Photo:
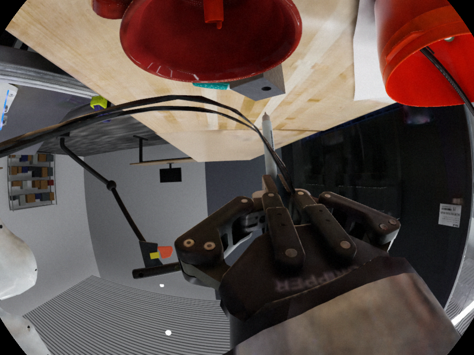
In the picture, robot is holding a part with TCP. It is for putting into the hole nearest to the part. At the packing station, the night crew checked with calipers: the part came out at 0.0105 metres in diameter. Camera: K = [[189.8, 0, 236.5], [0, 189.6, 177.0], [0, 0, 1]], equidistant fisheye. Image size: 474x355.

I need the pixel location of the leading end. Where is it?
(265, 112)

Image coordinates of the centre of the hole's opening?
(266, 88)

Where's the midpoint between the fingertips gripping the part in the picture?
(272, 184)

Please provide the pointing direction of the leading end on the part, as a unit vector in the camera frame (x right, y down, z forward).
[-0.02, -0.95, 0.31]

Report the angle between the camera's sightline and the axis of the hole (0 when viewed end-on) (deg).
65

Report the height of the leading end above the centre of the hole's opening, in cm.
2.71

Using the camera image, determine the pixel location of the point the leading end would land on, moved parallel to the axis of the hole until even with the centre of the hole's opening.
(263, 89)

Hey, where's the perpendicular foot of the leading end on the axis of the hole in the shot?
(268, 111)

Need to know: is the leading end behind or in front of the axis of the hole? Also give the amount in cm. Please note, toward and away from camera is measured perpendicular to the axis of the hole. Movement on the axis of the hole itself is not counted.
Hard to tell from this view: probably between 0.70 cm in front and 0.40 cm behind. A closer look or another angle would help.

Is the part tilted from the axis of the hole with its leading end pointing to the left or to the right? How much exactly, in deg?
2° left

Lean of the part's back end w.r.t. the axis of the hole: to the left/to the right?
right

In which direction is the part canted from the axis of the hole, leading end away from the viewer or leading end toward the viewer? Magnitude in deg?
19° away

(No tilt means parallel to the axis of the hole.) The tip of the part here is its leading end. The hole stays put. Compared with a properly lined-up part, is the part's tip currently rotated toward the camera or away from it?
The tip is rotated 19° away from the camera.
